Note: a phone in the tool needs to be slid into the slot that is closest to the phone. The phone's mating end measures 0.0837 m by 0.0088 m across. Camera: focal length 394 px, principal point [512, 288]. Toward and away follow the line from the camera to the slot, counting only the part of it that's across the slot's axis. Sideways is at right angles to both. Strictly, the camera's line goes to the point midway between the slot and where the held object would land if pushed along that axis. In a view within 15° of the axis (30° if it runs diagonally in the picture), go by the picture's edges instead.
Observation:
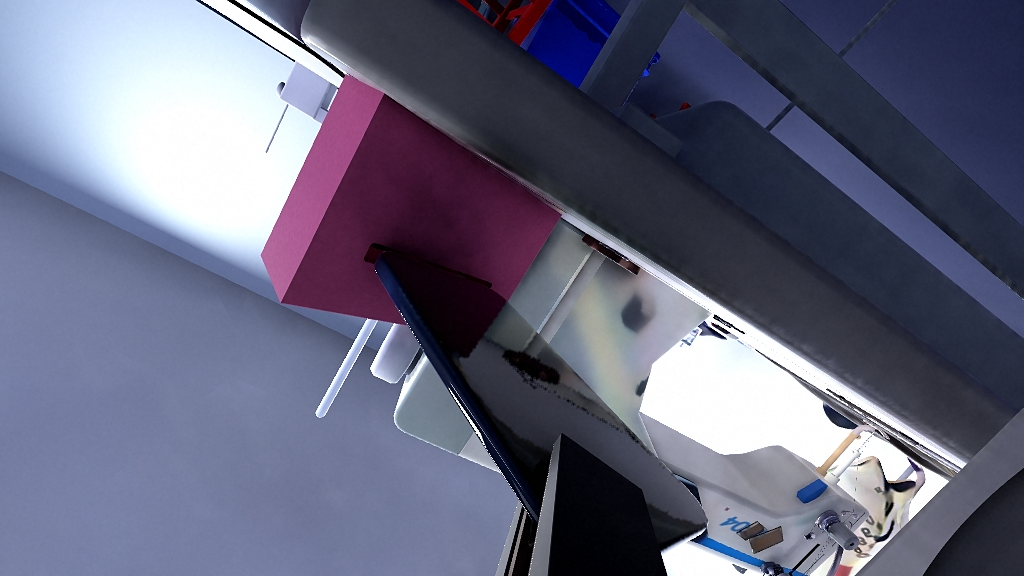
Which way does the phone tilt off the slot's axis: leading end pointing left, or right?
right

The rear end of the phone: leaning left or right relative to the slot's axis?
left

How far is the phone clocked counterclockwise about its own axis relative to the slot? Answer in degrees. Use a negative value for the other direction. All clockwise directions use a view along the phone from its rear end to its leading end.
0

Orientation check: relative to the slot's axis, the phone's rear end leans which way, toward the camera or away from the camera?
toward

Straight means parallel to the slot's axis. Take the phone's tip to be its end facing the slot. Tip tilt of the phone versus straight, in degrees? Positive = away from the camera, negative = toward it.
+4°

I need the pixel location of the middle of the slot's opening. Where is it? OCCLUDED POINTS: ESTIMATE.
[437, 273]

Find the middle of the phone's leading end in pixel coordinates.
[440, 276]

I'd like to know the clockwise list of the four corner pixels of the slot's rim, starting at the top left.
[372, 241], [493, 283], [484, 297], [362, 260]

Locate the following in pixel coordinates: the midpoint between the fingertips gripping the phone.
[581, 490]

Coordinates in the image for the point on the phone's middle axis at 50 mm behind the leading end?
[484, 329]

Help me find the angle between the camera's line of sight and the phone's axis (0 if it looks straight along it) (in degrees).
38°

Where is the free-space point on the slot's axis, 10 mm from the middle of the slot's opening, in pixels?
[446, 282]

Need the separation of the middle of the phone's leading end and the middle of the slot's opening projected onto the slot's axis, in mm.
3.0 mm

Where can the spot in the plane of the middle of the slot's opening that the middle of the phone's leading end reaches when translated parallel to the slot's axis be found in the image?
[437, 273]

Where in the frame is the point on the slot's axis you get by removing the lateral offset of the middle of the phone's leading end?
[439, 276]

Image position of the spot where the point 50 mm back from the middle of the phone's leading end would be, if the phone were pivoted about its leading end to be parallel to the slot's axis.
[491, 328]
